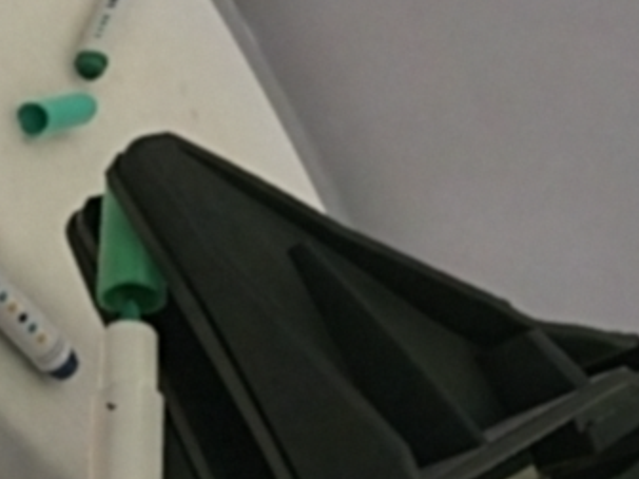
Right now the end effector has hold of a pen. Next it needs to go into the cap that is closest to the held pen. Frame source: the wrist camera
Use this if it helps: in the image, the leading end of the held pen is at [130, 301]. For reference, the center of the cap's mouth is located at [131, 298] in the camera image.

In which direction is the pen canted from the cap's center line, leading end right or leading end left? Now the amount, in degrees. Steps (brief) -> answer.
Leading end at [130, 301]
30 mm back along its center line: [125, 459]
If it were straight, that would be at [123, 455]
The difference has a component of 2.5 px right
At about 6.08 px/mm, that's 2.5 / 6.08 = 0.4 mm
Its back end leans asin(0.4 / 30) = 1° that way, so its leading end points left
=> 1° left
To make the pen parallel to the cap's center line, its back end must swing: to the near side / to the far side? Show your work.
If it were straight, the pen would be seen about 58° from end-on
It's seen about 61° from end-on
Its back end leans 61 - 58 = 3° to the far side, so its leading end points to the near side
=> near side
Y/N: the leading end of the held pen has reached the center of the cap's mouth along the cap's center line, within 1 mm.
yes
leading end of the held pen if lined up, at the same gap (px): [131, 301]
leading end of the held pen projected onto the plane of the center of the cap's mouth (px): [130, 298]
